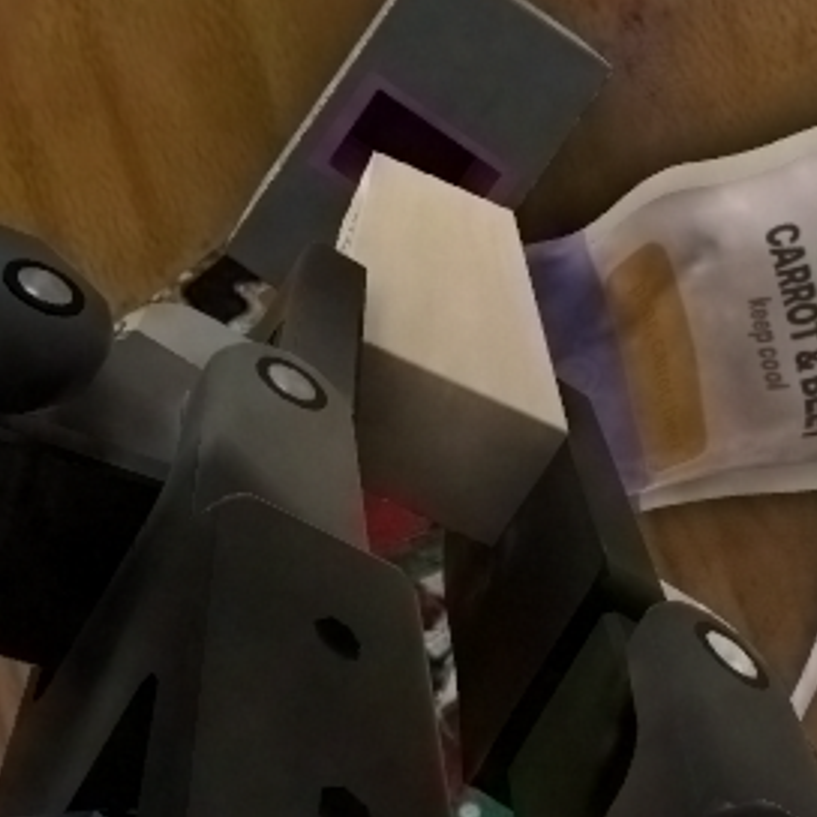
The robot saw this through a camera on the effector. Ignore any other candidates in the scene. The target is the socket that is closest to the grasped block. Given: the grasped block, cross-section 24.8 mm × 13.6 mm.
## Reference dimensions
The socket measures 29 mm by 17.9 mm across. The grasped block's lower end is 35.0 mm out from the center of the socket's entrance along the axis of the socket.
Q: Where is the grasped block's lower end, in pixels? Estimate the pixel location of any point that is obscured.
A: (427, 218)

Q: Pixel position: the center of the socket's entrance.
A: (414, 168)

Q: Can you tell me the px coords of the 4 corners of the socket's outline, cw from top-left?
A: (378, 88), (502, 173), (449, 249), (326, 163)

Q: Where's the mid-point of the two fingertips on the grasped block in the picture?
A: (407, 398)

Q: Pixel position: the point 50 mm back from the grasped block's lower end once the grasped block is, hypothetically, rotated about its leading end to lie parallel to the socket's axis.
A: (429, 339)

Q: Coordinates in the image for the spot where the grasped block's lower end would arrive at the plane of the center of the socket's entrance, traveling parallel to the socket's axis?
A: (426, 167)

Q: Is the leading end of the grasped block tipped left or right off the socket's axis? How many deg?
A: Right, 1 degree

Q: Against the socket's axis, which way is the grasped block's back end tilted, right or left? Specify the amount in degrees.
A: Left, 1 degree

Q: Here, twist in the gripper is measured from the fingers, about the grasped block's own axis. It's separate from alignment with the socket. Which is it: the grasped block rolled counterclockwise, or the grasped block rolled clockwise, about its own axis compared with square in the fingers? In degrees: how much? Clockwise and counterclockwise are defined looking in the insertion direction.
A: Counterclockwise, 8 degrees

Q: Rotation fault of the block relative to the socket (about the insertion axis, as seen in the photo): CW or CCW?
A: CCW

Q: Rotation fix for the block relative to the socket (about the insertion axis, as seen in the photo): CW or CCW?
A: CW

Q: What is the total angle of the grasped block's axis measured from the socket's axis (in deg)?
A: 1 degree

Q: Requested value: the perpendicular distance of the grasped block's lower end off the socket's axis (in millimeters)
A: 2.4 mm
